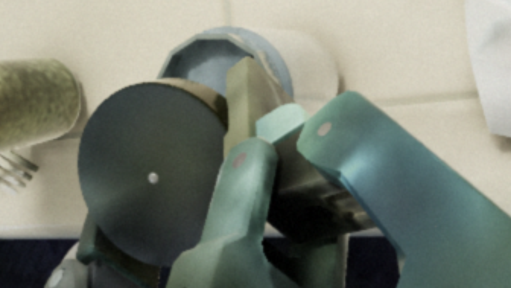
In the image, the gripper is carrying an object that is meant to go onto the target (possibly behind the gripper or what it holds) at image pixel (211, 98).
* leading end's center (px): (177, 166)
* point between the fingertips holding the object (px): (195, 130)
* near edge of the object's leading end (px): (256, 142)
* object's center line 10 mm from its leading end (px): (158, 175)
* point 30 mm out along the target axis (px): (163, 109)
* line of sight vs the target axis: 24°
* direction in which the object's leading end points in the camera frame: [0.42, -0.17, 0.89]
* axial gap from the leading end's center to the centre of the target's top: 28.6 mm
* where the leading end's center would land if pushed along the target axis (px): (221, 147)
